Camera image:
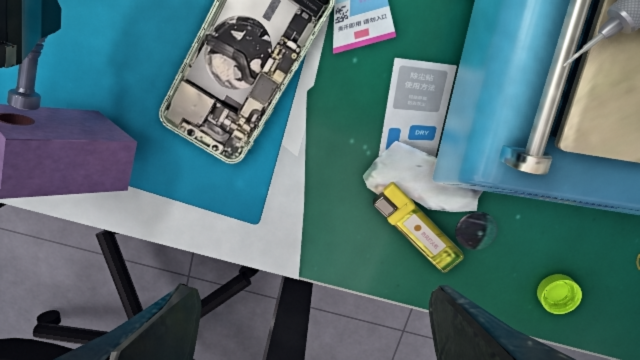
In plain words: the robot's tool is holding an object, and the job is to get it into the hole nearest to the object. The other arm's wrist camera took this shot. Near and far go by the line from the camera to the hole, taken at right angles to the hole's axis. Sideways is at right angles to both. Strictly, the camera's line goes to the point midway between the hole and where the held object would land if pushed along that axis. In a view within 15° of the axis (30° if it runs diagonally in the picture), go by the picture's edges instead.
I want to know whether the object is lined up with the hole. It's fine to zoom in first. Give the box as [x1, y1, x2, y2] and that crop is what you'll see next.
[0, 30, 130, 160]
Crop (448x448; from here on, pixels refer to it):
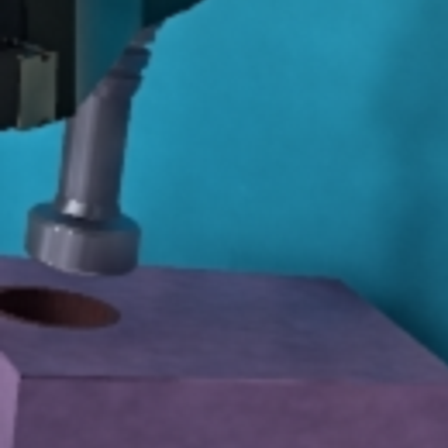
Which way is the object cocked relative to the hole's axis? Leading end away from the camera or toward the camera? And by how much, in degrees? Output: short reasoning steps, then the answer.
If it were straight, the object would be seen about 72° from end-on
It's seen about 73° from end-on
Its tail end leans 73 - 72 = 1° away from the camera, so its leading end points toward the camera
Final answer: 1 degree toward
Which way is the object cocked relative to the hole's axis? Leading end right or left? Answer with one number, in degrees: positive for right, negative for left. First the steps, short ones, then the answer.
Leading end at [81, 261]
30 mm back along its center line: [100, 96]
If it were straight, that would be at [99, 96]
The difference has a component of 0.2 px right
At about 6.92 px/mm, that's 0.2 / 6.92 = 0.0 mm
Its tail end leans asin(0.0 / 30) = 0° that way
Final answer: 0
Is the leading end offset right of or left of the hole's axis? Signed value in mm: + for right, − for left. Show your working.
Leading end at [81, 261], hole at [50, 307]
Gap along the axis ≈ 9.4 mm
Pushed straight in, it lands at [75, 310]
Its miss has a component of 25.4 px right
Scale that way ≈ 6.65 px/mm
Offset = 25.4 / 6.65 = 3.8 mm
Final answer: 3.8
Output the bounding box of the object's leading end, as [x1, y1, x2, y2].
[23, 244, 136, 278]
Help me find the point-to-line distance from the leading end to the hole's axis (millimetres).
3.8
